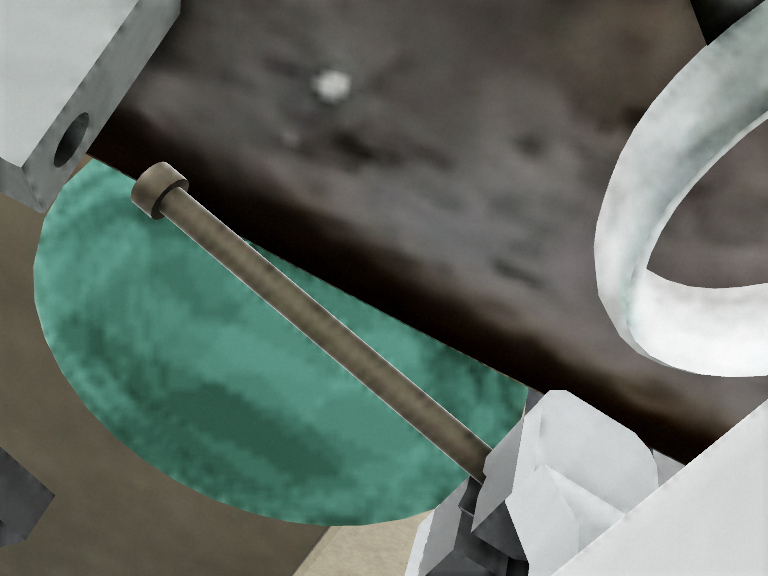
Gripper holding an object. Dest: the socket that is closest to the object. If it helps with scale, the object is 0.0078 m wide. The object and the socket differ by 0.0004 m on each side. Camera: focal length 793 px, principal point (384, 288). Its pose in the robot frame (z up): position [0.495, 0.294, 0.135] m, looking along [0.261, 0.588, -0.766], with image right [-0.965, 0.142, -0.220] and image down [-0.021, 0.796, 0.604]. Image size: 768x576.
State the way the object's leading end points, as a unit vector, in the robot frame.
[0.78, -0.54, -0.30]
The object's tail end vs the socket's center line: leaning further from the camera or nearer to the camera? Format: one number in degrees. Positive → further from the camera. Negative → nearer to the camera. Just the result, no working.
-14
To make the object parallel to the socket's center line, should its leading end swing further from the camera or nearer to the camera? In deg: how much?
Nearer, 14 degrees
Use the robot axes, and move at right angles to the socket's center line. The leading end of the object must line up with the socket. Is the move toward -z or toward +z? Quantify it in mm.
+z, 7 mm
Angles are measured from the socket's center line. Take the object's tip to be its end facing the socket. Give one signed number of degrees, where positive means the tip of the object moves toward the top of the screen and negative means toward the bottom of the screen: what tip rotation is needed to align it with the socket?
-11
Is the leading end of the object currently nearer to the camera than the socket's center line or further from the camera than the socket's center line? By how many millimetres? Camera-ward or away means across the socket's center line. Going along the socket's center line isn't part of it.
Further, 9 mm
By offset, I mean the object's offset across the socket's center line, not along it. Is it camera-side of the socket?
No.
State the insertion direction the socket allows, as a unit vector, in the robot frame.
[0.81, -0.59, 0.00]
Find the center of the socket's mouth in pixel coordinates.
(71, 140)
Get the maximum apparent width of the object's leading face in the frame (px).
52 px
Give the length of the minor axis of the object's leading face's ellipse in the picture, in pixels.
22 px
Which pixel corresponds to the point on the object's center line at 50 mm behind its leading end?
(402, 395)
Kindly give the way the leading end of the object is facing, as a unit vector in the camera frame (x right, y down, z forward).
[-0.77, -0.63, 0.12]
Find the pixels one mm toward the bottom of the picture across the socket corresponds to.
7.2
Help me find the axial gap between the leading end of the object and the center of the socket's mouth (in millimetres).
10 mm
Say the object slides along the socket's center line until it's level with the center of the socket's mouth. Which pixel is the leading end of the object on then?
(87, 148)
